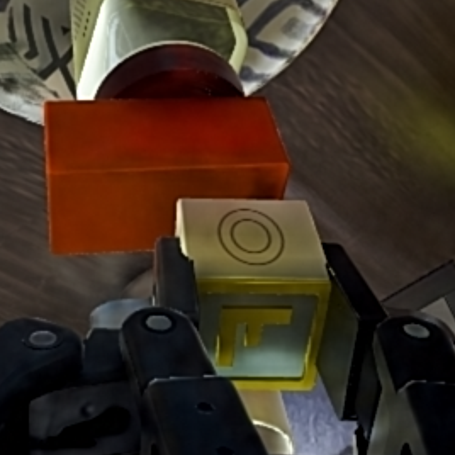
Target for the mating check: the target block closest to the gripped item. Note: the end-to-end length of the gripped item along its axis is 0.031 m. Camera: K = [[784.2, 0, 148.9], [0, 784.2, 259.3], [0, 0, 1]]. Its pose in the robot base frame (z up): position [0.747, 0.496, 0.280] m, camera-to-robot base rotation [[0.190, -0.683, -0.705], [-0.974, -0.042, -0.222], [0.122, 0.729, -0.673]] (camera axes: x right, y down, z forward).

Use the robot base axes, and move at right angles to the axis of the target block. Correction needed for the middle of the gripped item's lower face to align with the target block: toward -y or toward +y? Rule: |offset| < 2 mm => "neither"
+y
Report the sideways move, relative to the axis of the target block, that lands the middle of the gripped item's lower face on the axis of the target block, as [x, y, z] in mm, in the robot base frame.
[-5.2, 13.1, 0.0]
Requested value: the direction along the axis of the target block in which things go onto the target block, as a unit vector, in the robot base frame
[0.00, 0.00, -1.00]
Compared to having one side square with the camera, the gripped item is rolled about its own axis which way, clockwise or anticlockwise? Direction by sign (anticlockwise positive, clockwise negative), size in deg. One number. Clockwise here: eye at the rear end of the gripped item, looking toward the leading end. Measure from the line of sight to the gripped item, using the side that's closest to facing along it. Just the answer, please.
-14
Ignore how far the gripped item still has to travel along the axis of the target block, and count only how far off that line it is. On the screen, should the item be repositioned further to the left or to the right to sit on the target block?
It should be repositioned further to the left.
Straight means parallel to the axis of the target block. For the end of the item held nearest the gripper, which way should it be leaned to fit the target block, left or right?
right
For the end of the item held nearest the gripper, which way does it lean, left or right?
left
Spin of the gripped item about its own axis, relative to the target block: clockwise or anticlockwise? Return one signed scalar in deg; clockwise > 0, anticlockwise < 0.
-1
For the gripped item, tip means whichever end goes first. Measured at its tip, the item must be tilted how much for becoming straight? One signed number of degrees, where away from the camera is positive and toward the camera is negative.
-12°
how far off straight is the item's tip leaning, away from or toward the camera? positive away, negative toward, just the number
+12°
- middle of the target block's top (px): (167, 212)
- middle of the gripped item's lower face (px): (236, 250)
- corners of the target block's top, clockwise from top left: (46, 173), (293, 164), (273, 246), (50, 257)
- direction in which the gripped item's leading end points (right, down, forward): [-0.02, -0.59, 0.80]
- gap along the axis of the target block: 17 mm
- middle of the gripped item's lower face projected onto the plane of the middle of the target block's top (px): (222, 200)
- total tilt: 12 degrees
